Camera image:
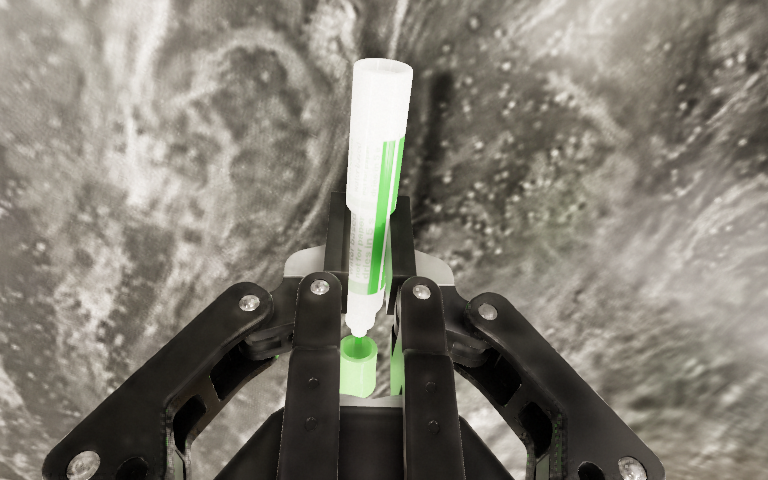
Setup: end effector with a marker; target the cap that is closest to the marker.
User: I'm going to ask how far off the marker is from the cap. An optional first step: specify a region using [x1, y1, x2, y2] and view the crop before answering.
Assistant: [300, 290, 410, 400]
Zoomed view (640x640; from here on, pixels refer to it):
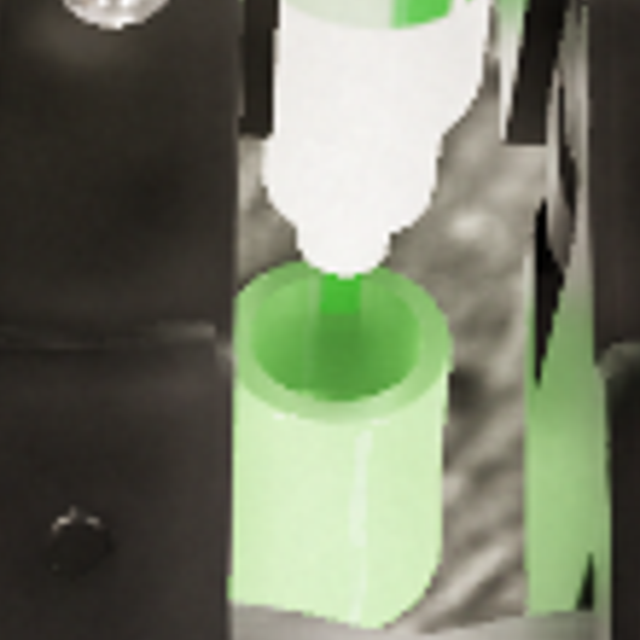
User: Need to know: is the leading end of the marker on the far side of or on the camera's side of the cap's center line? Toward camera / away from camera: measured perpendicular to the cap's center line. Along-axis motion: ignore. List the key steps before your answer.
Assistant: Leading end at (338, 297), cap at (336, 336)
Gap along the axis ≈ 1.5 mm
Pushed straight in, it lands at (337, 312)
Its miss has a component of 24.5 px away from the camera
Scale that way ≈ 9.71 px/mm
Offset = 24.5 / 9.71 = 2.5 mm
Answer: Far side
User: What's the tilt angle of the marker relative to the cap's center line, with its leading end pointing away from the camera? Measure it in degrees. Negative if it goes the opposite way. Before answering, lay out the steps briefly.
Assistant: If it were straight, the marker would be seen about 46° from end-on
It's seen about 41° from end-on
Its rear end leans 46 - 41 = 5° towards the camera, so its leading end points away from the camera
Answer: 5
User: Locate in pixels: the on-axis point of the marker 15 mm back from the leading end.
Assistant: (351, 156)
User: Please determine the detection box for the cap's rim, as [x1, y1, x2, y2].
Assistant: [249, 275, 422, 401]
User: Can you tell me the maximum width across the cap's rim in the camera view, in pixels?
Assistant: 172
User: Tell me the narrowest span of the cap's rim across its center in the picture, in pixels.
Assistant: 125
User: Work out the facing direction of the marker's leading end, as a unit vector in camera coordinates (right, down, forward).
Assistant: [-0.10, 0.80, 0.59]
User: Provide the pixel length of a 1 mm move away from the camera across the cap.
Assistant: 9.8
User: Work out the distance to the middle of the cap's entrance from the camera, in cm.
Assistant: 19.8 cm
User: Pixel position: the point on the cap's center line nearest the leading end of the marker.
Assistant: (337, 322)
